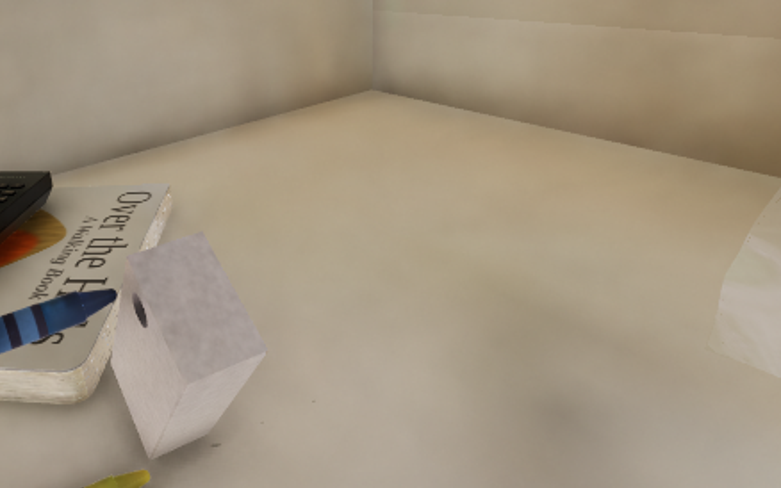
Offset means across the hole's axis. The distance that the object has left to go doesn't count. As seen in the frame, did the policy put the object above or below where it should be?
Above
